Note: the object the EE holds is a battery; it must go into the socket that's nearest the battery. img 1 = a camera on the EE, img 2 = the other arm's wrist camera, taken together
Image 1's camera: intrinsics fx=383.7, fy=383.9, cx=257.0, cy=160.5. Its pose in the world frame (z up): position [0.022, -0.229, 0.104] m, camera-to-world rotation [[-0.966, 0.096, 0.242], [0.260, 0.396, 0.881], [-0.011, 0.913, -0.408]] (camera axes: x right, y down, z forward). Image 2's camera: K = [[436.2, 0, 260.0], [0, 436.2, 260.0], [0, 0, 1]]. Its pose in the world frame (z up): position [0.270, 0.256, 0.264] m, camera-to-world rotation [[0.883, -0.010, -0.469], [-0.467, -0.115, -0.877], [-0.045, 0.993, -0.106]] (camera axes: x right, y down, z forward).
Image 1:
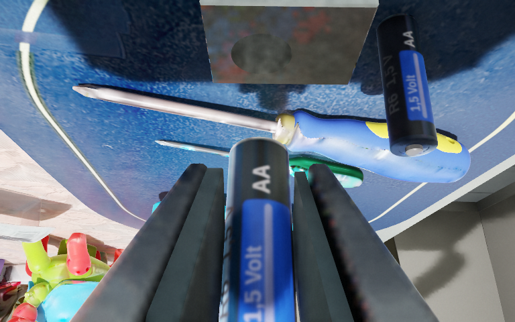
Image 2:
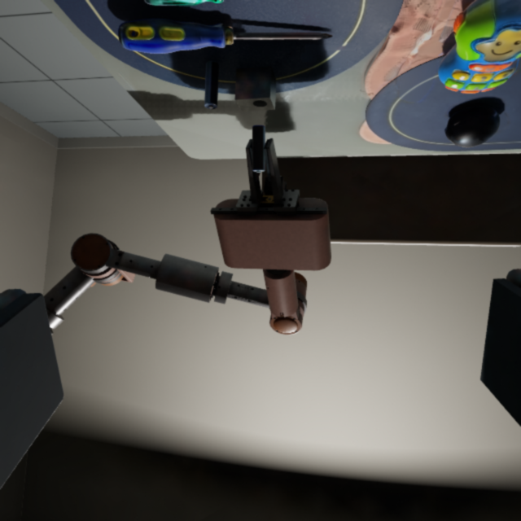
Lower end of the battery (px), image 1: [258, 153]
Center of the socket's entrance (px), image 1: [261, 55]
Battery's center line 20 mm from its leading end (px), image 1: [258, 230]
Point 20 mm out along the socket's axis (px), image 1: [260, 122]
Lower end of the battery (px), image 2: [258, 126]
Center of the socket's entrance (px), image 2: [260, 103]
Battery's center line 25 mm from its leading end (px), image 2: [258, 149]
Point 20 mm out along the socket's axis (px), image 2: [259, 120]
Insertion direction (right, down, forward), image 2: [0.04, -0.99, 0.11]
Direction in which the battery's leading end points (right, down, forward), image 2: [0.00, -1.00, -0.10]
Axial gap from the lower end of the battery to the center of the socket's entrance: 27.2 mm
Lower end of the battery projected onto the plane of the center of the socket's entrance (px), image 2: [259, 102]
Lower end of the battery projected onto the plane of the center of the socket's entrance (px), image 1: [259, 61]
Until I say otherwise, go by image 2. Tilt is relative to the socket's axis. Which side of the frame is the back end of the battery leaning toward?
Right
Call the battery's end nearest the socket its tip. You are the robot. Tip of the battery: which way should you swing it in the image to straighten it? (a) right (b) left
a
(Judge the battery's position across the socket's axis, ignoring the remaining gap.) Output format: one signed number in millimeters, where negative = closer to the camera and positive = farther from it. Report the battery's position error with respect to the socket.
-2.5
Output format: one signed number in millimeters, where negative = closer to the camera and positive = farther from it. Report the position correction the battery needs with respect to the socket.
2.5
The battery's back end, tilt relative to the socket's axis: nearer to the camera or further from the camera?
Further
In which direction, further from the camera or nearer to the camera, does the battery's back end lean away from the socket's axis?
Further
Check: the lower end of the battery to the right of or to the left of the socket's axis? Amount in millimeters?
0.2 mm left
